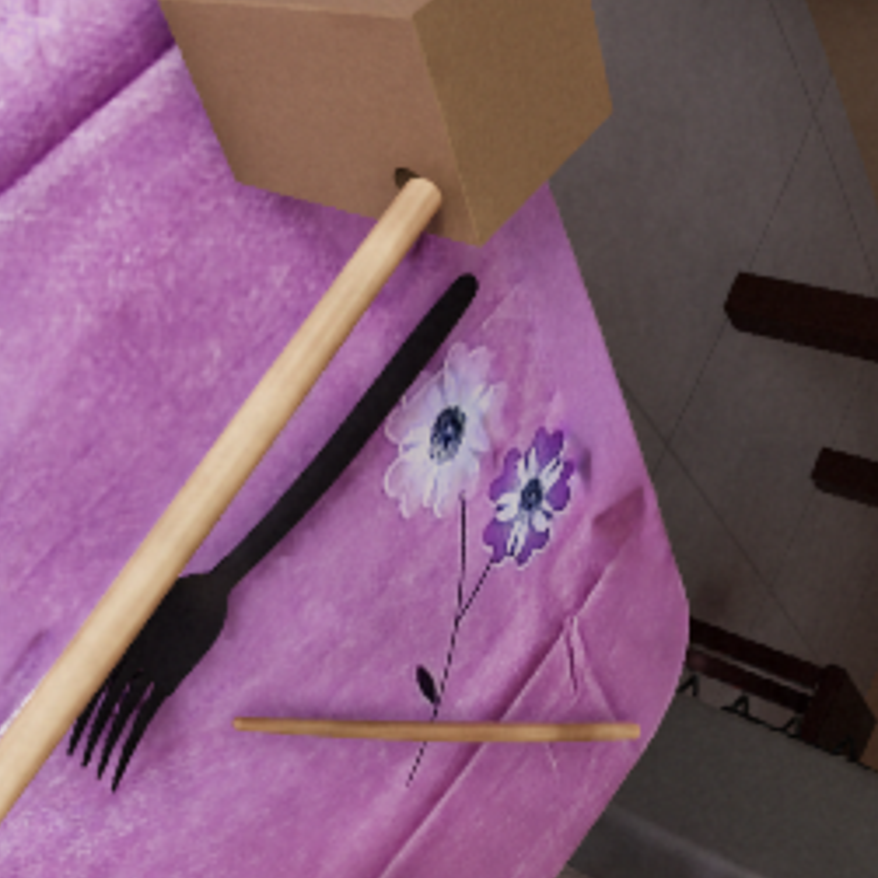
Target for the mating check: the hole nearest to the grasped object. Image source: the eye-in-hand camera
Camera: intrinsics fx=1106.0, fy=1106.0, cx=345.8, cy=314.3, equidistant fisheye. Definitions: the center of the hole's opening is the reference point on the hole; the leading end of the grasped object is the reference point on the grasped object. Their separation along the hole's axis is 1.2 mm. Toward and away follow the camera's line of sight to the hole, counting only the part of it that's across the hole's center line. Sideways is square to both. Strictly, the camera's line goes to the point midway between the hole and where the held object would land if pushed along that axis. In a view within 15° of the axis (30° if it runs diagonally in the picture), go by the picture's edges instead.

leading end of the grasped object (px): (425, 191)
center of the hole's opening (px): (410, 184)
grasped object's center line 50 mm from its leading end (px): (289, 379)
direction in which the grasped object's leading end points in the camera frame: [0.50, -0.69, 0.52]
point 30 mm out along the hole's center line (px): (310, 276)
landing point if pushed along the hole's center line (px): (429, 188)
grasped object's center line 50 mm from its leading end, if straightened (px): (249, 357)
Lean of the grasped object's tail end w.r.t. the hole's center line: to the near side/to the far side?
near side
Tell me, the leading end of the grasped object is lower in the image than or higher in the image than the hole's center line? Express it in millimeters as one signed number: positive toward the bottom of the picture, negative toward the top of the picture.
3.1
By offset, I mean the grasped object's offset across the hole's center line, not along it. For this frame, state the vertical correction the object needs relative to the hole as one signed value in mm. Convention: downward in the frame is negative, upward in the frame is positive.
+3.1 mm
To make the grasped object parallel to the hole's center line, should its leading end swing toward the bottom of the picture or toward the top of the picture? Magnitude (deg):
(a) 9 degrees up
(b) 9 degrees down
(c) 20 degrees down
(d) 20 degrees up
b
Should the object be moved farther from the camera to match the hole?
Yes
